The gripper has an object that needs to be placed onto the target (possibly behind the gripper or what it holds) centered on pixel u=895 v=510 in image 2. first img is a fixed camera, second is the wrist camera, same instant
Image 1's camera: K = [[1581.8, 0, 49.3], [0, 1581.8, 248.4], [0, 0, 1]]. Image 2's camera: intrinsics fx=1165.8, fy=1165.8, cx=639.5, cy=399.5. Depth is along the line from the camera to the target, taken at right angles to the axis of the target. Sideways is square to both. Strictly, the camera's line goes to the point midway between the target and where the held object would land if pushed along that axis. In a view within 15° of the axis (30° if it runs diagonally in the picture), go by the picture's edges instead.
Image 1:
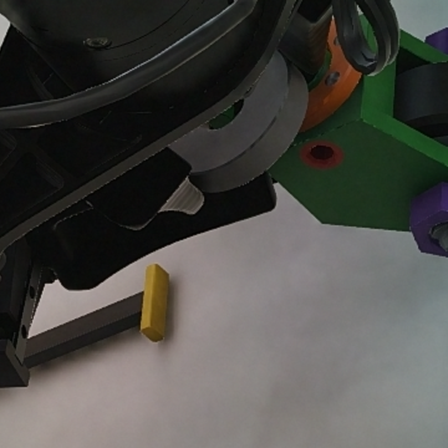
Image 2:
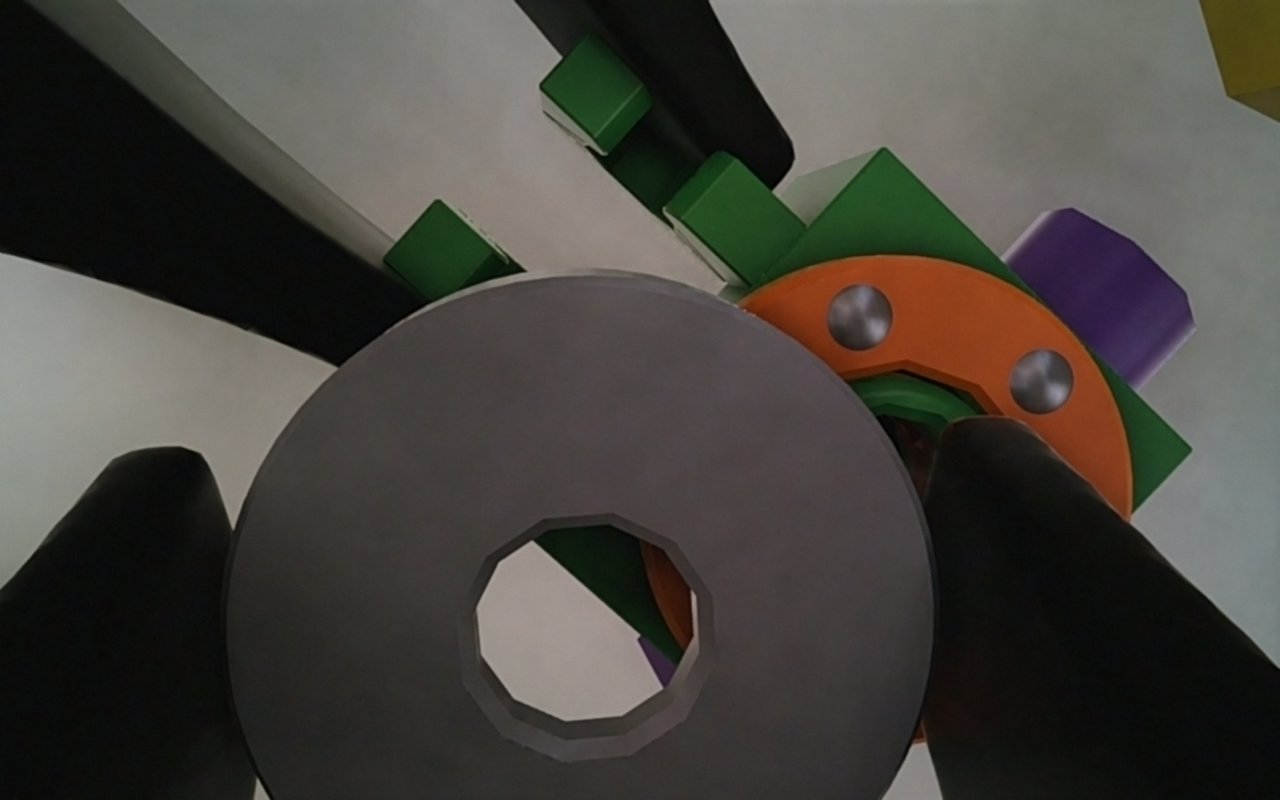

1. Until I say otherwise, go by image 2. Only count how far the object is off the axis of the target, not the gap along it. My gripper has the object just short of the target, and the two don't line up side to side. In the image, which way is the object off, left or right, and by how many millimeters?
Left, 24.5 mm

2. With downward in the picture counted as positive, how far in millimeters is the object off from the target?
+4.5 mm

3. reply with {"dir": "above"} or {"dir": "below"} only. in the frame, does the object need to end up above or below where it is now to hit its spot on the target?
{"dir": "above"}

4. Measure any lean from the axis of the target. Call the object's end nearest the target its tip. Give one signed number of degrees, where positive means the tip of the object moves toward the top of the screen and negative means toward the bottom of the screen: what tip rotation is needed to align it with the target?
-2.9

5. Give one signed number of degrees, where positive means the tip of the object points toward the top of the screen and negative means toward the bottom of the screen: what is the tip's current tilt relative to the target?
2.9

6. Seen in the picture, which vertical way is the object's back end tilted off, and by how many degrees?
Down, 2.9°
